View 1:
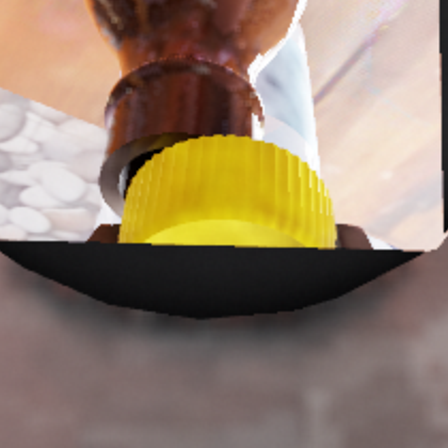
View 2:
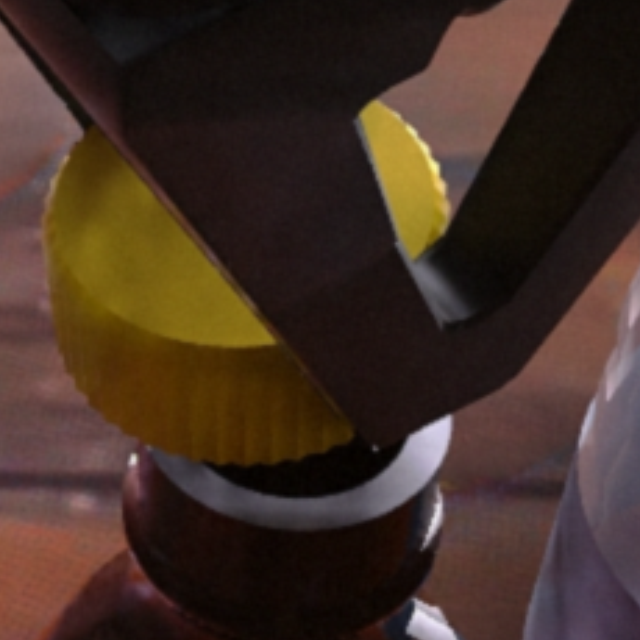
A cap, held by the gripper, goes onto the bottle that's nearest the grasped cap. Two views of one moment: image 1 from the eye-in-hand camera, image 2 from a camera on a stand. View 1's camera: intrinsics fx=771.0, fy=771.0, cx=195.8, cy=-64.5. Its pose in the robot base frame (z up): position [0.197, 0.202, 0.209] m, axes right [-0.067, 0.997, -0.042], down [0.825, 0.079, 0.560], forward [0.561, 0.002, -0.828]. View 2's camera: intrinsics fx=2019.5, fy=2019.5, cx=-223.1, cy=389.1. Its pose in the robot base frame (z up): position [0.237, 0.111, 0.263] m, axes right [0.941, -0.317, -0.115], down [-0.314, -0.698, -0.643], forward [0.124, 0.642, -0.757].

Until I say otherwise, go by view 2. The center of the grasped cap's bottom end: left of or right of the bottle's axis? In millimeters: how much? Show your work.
Leading end at (243, 311), bottle at (291, 406)
Gap along the axis ≈ 4.4 mm
Pushed straight on, it lands at (240, 345)
Its miss has a component of 57.0 px left
Scale that way ≈ 12.33 px/mm
Offset = 57.0 / 12.33 = 4.6 mm
=> Left, 4.6 mm
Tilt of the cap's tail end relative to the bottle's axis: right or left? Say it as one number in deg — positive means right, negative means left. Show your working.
Leading end at (243, 311)
10 mm back along its center line: (241, 232)
If it were straight, that would be at (250, 226)
The difference has a component of 8.9 px left
At about 12.94 px/mm, that's 8.9 / 12.94 = 0.7 mm
Its tail end leans asin(0.7 / 10) = 4° that way, so its leading end points right
=> -4
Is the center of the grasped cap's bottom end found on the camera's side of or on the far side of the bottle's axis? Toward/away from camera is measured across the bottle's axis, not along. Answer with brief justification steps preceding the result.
View 2: leading end at (243, 311), bottle at (291, 406)
View 1: leading end at (228, 213), bottle at (179, 188)
Let g be the gap along the axis, d the offset away from view 2's camera, and s the offset to the right in view 2
s ≈ -4.6 mm
In view 2 it looks 7.4 mm out along the axis: 0.64 g + 0.77 d + 0.02 s = 7.4
In view 1 it looks 7.6 mm across the axis (right is positive): 0.85 d - 0.53 s = 7.6
Solving: g = 4.4 mm, d = 6.1 mm
=> Far side
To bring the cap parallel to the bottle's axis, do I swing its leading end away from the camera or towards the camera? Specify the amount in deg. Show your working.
Leading end at (243, 311)
10 mm back along its center line: (241, 232)
If it were straight, that would be at (250, 226)
The difference has a component of 6.8 px towards the camera
At about 9.04 px/mm, that's 6.8 / 9.04 = 0.8 mm
Its tail end leans asin(0.8 / 10) = 5° that way, so its leading end points away from the camera
=> Towards, 5°
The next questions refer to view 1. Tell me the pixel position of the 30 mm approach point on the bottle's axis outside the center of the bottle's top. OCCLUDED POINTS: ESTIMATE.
(164, 390)
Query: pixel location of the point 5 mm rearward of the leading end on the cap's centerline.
(227, 240)
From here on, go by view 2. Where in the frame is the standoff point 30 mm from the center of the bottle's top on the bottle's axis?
(324, 137)
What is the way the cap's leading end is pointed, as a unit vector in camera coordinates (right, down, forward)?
[0.20, 0.59, 0.78]
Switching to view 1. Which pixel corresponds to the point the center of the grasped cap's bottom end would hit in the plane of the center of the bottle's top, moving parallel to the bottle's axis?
(228, 189)
